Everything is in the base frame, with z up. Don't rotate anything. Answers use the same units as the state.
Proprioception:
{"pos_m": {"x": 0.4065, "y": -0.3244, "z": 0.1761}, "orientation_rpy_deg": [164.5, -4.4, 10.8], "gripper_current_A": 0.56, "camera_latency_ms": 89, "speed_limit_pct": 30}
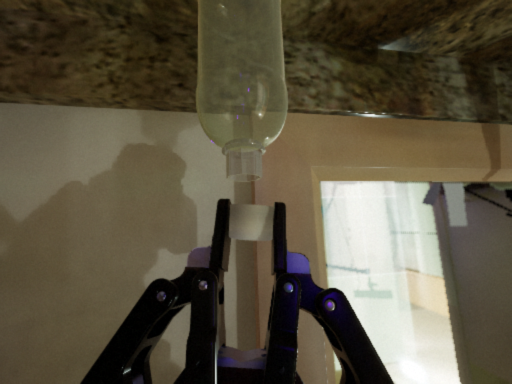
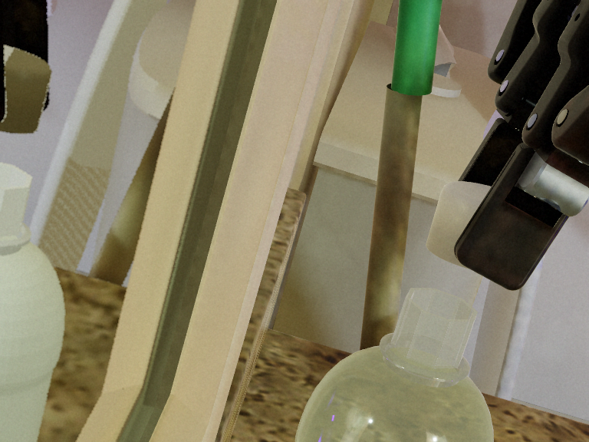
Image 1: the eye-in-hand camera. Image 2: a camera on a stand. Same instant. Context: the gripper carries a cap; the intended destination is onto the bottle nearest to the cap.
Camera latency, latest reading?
89 ms
